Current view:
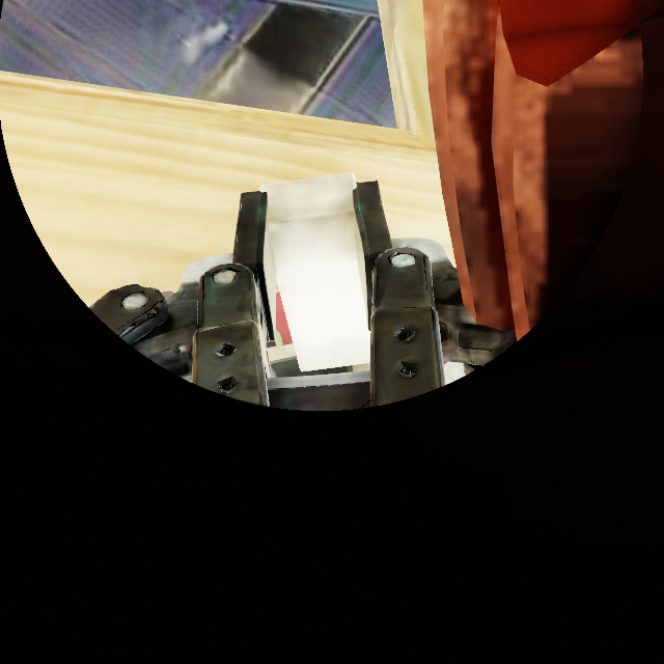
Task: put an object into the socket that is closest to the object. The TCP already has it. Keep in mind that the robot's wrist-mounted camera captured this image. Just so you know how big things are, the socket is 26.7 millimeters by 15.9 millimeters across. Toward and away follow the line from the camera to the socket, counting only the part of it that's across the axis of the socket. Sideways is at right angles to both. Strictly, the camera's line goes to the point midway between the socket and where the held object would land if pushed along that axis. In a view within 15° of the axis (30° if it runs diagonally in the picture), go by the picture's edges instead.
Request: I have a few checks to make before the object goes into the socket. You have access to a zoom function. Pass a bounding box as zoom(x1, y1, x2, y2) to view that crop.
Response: zoom(150, 180, 480, 510)
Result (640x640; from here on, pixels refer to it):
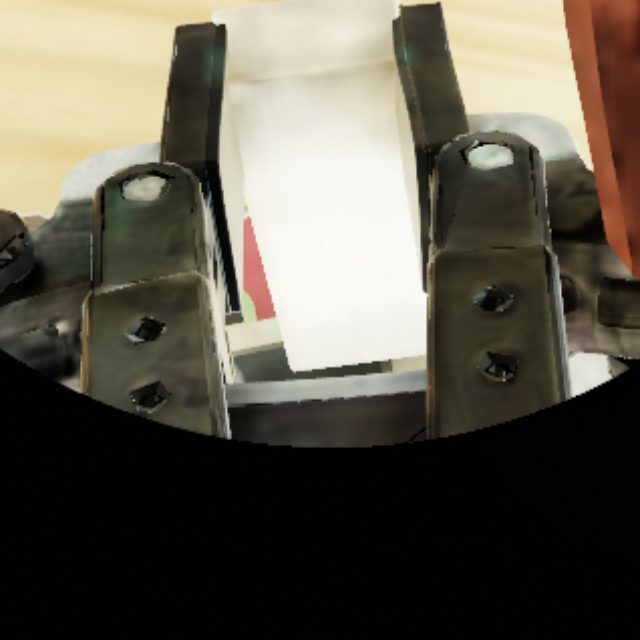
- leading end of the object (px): (358, 330)
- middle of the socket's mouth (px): (307, 382)
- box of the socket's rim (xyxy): [230, 328, 387, 437]
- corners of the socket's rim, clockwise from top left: (230, 357), (375, 328), (387, 408), (238, 437)
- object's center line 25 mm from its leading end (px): (344, 250)
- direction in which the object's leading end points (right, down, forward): [0.09, 0.54, 0.84]
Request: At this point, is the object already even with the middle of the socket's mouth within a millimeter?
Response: no
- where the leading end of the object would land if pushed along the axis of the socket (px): (364, 345)
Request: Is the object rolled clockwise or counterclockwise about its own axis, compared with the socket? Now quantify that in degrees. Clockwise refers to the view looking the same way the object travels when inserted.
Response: 1.0° clockwise
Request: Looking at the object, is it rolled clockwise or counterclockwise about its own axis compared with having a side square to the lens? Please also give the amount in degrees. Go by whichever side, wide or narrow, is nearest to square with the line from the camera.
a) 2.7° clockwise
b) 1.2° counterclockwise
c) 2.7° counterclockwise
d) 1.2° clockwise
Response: a
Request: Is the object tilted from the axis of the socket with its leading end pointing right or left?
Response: left
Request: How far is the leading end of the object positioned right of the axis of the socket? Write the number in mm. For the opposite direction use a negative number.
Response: 11.9
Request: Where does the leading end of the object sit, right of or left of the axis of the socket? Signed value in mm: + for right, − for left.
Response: 11.9
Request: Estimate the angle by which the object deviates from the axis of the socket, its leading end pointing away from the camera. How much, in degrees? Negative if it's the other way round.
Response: -1.5
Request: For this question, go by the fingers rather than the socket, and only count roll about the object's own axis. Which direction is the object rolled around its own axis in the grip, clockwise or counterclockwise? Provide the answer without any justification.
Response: counterclockwise
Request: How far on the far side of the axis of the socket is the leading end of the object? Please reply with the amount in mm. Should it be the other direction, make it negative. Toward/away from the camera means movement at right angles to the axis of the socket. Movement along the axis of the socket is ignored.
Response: 1.9
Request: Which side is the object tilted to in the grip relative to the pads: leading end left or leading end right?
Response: right
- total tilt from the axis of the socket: 6.6°
